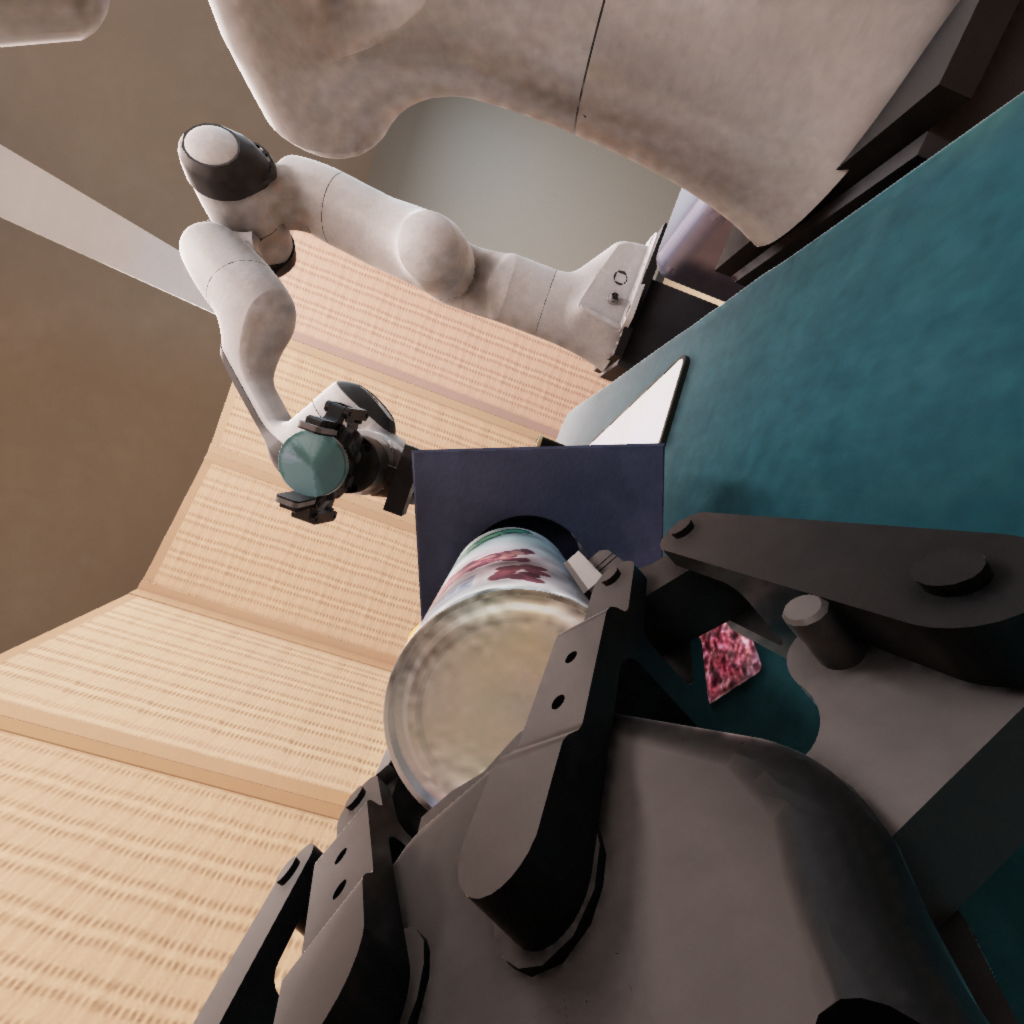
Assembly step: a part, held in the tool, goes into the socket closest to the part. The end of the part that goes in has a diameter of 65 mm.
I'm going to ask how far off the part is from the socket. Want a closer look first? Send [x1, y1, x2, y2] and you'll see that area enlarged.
[270, 380, 690, 800]
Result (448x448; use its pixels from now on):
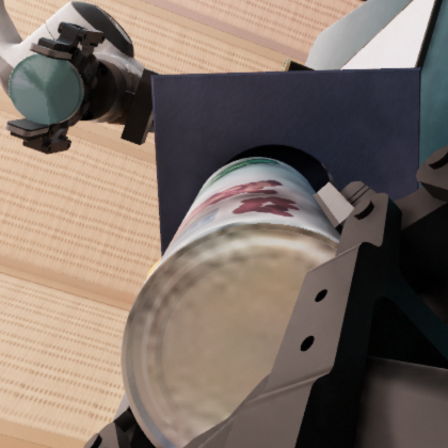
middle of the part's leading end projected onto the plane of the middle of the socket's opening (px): (257, 219)
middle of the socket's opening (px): (273, 212)
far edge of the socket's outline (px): (280, 277)
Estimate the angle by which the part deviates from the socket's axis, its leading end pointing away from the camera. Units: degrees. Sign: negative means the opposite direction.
2
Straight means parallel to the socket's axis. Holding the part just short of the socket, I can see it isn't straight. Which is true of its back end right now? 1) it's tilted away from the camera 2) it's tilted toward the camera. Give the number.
2
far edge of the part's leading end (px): (263, 282)
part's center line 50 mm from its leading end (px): (258, 257)
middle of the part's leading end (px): (257, 220)
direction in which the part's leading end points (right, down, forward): [-0.01, -0.09, 1.00]
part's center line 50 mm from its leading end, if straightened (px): (258, 261)
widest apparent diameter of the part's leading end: 129 px
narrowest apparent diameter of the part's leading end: 125 px
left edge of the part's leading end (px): (193, 227)
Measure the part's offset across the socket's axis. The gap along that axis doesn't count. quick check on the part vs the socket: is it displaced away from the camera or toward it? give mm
away from the camera, 2.8 mm
